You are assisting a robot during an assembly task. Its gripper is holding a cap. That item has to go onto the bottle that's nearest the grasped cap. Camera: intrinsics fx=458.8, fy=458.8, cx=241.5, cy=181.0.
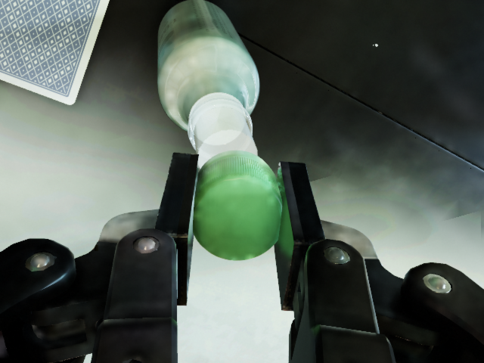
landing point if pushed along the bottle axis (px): (227,157)
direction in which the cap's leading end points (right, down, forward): [-0.04, -0.34, 0.94]
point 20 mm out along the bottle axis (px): (235,188)
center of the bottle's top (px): (227,157)
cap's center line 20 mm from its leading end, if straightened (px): (245,229)
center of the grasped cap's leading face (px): (235,189)
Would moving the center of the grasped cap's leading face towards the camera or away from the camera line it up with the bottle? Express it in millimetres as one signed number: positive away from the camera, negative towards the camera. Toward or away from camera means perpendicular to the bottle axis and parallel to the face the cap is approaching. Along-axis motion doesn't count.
0.1
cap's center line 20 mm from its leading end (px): (237,216)
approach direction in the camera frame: [-0.15, -0.52, 0.84]
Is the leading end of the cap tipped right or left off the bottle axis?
right
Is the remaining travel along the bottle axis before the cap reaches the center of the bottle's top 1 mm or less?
no
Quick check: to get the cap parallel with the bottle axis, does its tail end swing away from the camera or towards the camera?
away
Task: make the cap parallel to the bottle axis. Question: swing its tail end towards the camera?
no
